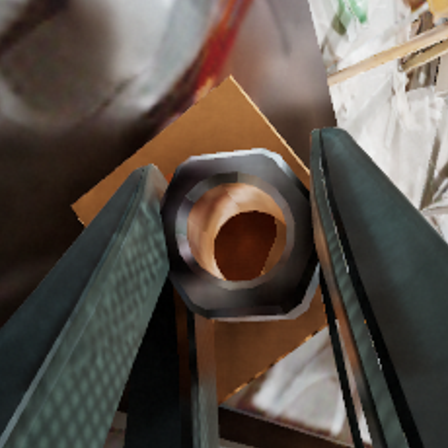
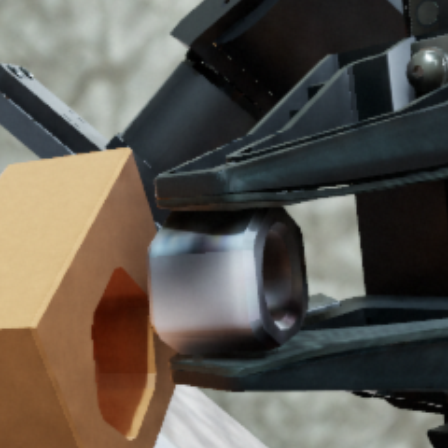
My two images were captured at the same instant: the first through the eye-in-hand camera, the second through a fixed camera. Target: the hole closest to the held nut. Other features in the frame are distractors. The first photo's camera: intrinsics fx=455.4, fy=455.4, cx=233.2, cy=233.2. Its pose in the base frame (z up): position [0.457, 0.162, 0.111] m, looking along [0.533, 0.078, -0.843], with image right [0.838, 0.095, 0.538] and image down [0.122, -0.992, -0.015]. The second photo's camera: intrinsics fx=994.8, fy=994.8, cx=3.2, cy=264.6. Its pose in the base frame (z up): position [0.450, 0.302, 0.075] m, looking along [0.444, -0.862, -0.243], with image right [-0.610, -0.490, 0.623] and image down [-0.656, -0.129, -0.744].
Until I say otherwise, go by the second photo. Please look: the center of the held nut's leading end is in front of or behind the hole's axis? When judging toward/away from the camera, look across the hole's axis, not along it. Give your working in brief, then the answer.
The second photo: leading end at (178, 281), hole at (126, 353)
The first photo: leading end at (255, 251), hole at (204, 233)
Let g be the gap along the axis, d the offset away from the second photo's camera, and s the offset downward in the second photo
s ≈ -9.9 mm
In the second photo it looks 8.0 mm out along the axis: 0.93 g + 0.38 d + 0.01 s = 8.0
In the first photo it looks -0.1 mm across the axis (down is positive): 0.93 d + 0.36 s = -0.1
Solving: g = 7.2 mm, d = 3.7 mm
Answer: Behind

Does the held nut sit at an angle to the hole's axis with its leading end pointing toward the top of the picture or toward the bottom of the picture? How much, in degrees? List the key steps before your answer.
Leading end at (178, 281)
10 mm back along its center line: (243, 277)
If it were straight, that would be at (246, 276)
The difference has a component of 1.1 px toward the bottom of the picture
At about 7.15 px/mm, that's 1.1 / 7.15 = 0.2 mm
Its rear end leans asin(0.2 / 10) = 1° that way, so its leading end points toward the top of the picture
Answer: 1° up

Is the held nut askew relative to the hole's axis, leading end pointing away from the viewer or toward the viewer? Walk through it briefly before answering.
If it were straight, the held nut would be seen about 71° from end-on
It's seen about 64° from end-on
Its rear end leans 71 - 64 = 7° toward the viewer, so its leading end points away from the viewer
Answer: Away

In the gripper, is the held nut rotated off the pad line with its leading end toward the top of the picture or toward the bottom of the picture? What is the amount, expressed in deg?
0°

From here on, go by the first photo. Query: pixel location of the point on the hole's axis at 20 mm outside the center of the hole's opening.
(165, 219)

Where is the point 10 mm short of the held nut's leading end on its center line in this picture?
(242, 238)

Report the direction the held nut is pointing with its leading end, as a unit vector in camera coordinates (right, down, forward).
[0.21, 0.22, 0.95]

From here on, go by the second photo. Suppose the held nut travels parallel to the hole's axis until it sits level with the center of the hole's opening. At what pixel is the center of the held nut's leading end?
(131, 285)

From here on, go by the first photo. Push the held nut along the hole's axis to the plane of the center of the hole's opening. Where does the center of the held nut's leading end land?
(261, 254)

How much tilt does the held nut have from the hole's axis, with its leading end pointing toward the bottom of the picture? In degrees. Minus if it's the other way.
7

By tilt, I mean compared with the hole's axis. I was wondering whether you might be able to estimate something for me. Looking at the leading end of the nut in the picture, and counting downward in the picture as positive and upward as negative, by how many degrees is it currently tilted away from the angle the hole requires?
+7°
